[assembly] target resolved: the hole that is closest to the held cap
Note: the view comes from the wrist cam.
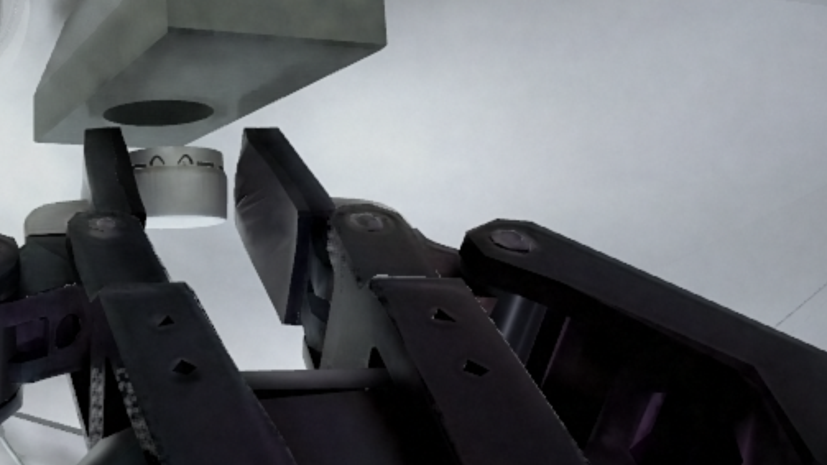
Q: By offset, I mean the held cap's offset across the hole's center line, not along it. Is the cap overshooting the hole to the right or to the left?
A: right
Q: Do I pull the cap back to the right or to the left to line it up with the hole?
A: left
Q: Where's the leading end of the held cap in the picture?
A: (169, 156)
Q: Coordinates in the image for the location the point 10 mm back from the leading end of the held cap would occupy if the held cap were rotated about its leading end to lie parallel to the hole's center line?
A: (171, 205)
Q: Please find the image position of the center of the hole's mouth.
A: (157, 113)
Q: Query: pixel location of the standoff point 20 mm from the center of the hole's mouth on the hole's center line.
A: (160, 207)
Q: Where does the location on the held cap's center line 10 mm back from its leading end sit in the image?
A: (171, 205)
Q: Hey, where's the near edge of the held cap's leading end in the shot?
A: (170, 146)
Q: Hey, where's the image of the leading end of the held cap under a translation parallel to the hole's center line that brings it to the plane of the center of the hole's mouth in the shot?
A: (168, 105)
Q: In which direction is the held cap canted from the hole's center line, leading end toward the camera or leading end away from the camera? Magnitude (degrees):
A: 0°
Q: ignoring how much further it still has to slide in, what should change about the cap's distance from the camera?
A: make it farther
